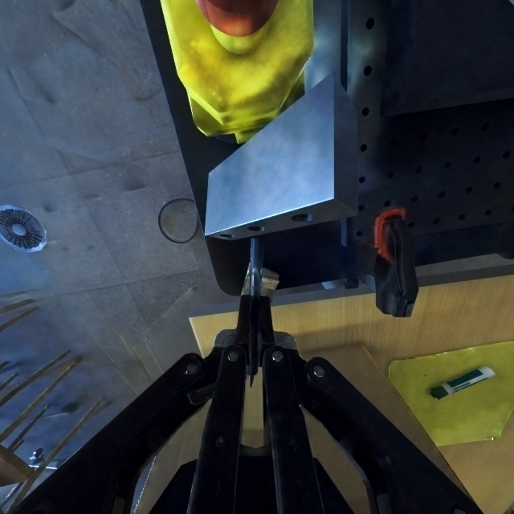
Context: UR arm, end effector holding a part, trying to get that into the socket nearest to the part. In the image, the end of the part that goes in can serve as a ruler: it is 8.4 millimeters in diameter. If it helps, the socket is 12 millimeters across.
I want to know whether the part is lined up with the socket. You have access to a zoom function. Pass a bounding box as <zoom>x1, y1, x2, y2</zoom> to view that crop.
<zoom>190, 200, 290, 300</zoom>
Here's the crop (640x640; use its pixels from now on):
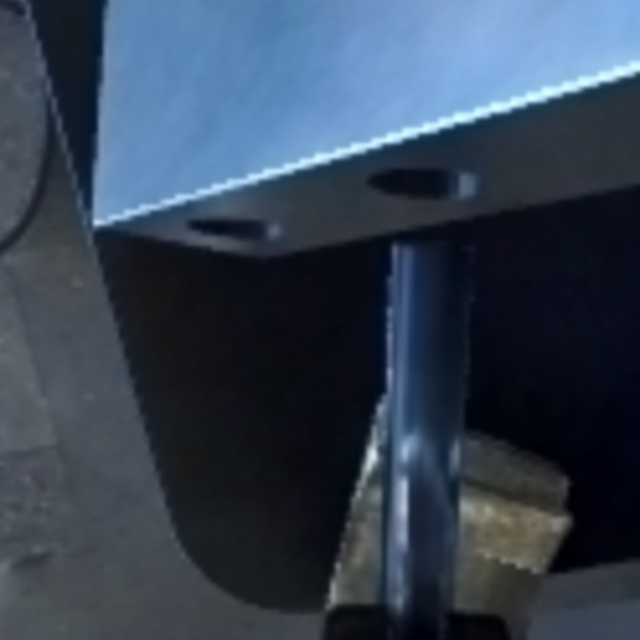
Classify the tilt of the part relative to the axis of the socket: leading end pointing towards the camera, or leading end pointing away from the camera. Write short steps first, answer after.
If it were straight, the part would be seen about 79° from end-on
It's seen about 92° from end-on
Its tail end leans 92 - 79 = 13° away from the camera, so its leading end points towards the camera
So: towards
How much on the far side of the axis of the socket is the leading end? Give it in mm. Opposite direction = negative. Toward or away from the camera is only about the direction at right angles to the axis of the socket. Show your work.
Leading end at (433, 244), socket at (427, 184)
Gap along the axis ≈ 4.4 mm
Pushed straight in, it lands at (434, 203)
Its miss has a component of 18.7 px away from the camera
Scale that way ≈ 2.36 px/mm
Offset = 18.7 / 2.36 = 7.9 mm
So: +7.9
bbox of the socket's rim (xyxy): [366, 168, 488, 199]
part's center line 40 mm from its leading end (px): (415, 607)
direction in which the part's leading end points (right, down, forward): [0.05, -0.99, -0.14]
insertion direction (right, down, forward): [0.04, -0.99, 0.09]
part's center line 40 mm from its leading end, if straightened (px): (418, 629)
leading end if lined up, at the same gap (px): (425, 227)
